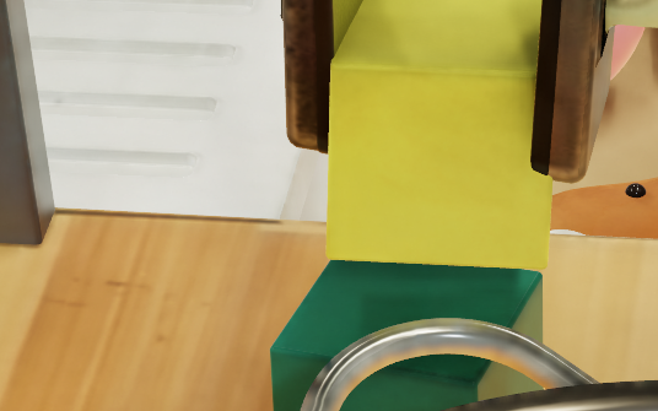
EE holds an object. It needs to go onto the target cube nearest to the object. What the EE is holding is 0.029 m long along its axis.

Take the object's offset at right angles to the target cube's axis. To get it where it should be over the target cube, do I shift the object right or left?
left
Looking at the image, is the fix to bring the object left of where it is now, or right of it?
The fix is to bring it left.
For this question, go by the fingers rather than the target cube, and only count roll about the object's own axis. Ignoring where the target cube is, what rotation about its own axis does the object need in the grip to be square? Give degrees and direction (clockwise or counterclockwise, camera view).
10° clockwise
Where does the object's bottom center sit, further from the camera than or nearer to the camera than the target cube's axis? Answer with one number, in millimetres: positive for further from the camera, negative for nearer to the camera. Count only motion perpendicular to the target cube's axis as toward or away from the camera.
2.0
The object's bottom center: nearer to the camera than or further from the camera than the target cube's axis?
Further
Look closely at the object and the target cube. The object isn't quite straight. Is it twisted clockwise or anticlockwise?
anticlockwise
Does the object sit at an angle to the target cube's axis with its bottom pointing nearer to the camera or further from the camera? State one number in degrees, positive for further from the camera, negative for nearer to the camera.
-1
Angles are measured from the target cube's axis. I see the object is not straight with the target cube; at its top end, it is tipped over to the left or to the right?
It is tipped to the right.
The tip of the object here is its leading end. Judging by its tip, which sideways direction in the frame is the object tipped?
Left
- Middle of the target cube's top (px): [407, 308]
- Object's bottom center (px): [439, 210]
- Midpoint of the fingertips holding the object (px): [448, 131]
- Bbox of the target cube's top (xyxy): [266, 236, 545, 384]
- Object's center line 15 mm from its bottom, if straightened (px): [437, 113]
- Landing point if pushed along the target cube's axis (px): [442, 299]
